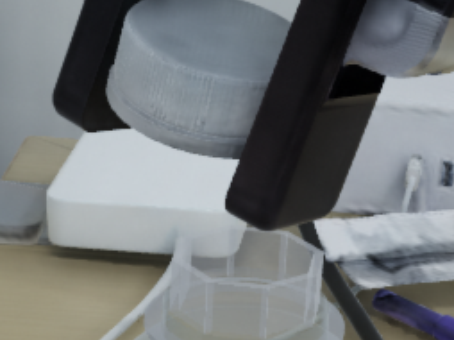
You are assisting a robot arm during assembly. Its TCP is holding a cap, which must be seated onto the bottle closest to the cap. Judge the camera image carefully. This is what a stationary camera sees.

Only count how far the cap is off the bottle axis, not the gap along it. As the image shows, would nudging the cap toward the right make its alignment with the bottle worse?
No
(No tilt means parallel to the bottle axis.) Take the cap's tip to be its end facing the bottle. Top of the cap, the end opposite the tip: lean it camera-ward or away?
Away
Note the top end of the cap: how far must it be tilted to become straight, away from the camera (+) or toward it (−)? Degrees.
8°
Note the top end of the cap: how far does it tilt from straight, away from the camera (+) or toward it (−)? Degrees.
-8°
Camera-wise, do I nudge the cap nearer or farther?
farther
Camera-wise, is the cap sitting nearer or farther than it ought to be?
nearer
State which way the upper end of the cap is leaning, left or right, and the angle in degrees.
Right, 9 degrees
